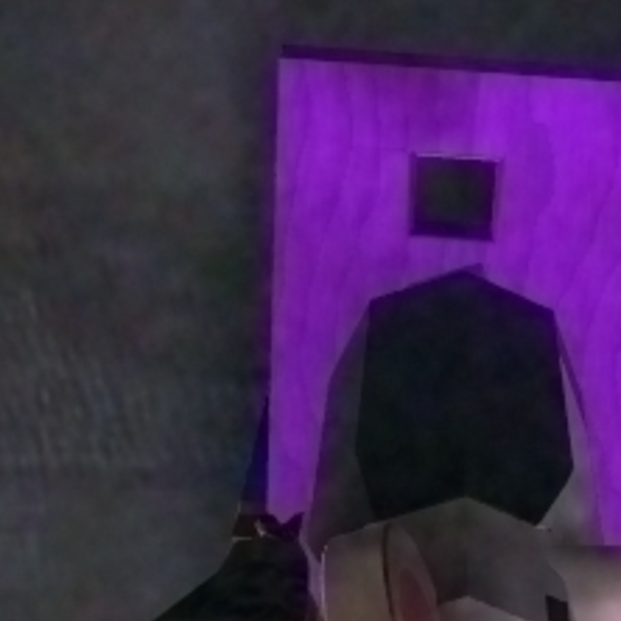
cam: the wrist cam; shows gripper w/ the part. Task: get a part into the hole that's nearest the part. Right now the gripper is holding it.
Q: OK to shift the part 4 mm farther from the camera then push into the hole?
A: No. That move goes the wrong way. Turn the part 23 deg clockwise, as seen from its back end. Shift the part 4 mm closer to the camera. Then guide it straight in.
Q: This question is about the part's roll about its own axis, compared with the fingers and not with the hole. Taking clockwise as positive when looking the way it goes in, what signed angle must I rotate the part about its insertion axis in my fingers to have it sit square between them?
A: 18°
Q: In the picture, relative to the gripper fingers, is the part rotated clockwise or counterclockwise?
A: It's rotated counterclockwise.
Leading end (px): (455, 296)
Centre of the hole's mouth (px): (455, 199)
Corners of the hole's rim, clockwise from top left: (414, 155), (501, 161), (494, 242), (409, 236)
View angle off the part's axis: 24 deg
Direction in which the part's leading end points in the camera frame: [0.01, -0.45, 0.89]
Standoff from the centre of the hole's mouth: 25 mm
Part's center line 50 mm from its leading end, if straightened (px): (449, 500)
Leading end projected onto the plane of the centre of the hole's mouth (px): (457, 224)
